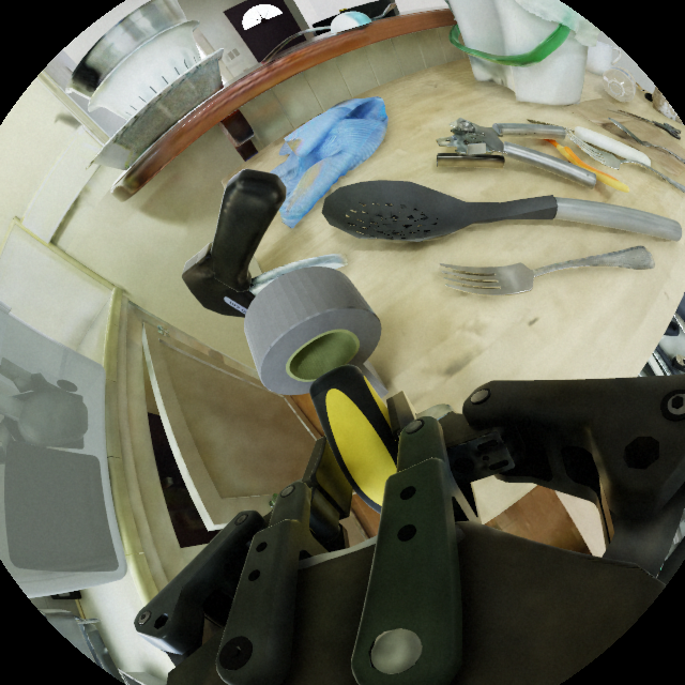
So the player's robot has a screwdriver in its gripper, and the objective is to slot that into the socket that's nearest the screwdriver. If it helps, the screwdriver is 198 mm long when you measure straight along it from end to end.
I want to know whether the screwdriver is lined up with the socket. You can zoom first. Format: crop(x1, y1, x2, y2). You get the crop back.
crop(220, 250, 490, 520)
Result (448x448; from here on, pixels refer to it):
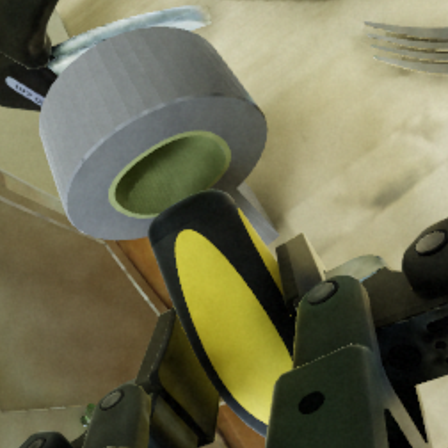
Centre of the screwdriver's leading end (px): (182, 202)
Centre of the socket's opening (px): (172, 178)
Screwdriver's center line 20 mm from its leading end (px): (219, 273)
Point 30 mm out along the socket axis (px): (229, 285)
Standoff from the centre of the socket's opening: 3.1 mm
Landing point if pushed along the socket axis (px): (177, 193)
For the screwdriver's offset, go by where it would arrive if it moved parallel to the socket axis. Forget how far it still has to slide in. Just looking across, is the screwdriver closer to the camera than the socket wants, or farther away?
farther away
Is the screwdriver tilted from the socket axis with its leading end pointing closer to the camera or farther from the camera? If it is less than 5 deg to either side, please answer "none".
Closer
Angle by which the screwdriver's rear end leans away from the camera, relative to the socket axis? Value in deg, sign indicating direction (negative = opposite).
15.6
